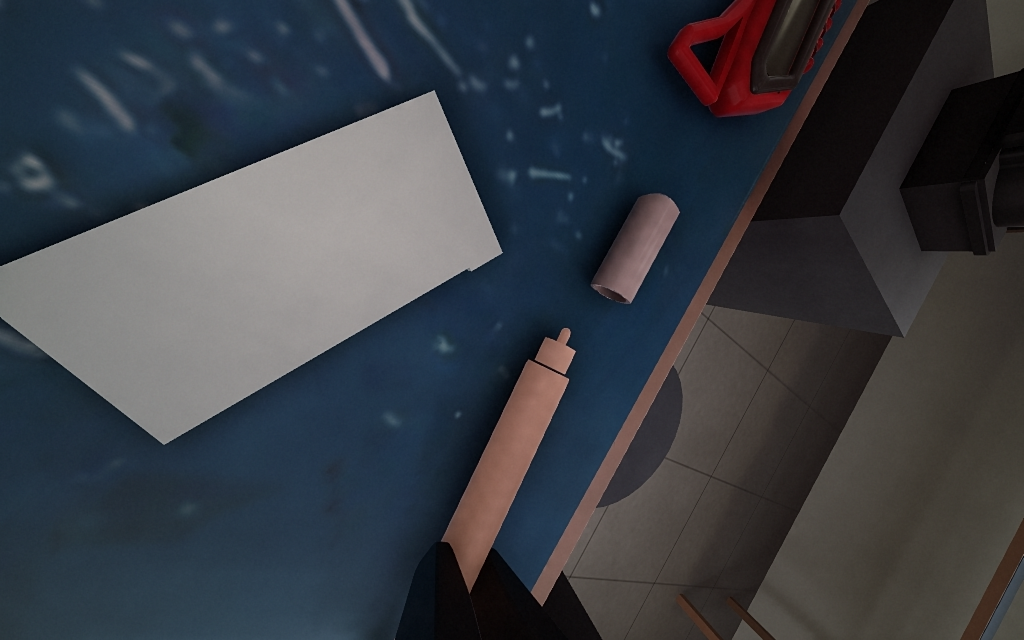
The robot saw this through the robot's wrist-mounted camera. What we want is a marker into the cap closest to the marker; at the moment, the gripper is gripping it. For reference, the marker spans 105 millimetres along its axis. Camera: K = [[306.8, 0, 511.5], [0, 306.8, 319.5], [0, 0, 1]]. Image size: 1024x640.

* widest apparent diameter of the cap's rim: 35 px
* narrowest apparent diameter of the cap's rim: 8 px
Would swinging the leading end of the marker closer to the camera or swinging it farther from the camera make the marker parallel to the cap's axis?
closer
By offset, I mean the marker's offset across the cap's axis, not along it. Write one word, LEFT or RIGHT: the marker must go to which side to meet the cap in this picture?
RIGHT
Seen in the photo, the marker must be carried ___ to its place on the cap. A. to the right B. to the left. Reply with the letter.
A
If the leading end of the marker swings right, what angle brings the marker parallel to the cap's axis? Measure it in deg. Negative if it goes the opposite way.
3
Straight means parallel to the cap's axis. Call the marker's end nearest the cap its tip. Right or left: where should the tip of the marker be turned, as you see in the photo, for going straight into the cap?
right
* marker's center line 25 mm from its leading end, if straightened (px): (523, 409)
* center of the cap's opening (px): (610, 294)
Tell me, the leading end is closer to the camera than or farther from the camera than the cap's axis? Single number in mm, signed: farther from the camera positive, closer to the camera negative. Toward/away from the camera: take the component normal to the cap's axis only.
-4.2
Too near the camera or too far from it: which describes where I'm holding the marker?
Too near the camera.
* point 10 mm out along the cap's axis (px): (593, 325)
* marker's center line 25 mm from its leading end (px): (527, 413)
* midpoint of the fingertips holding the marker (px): (461, 552)
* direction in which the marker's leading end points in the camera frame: [0.44, -0.89, 0.09]
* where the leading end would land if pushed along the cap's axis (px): (593, 281)
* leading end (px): (567, 328)
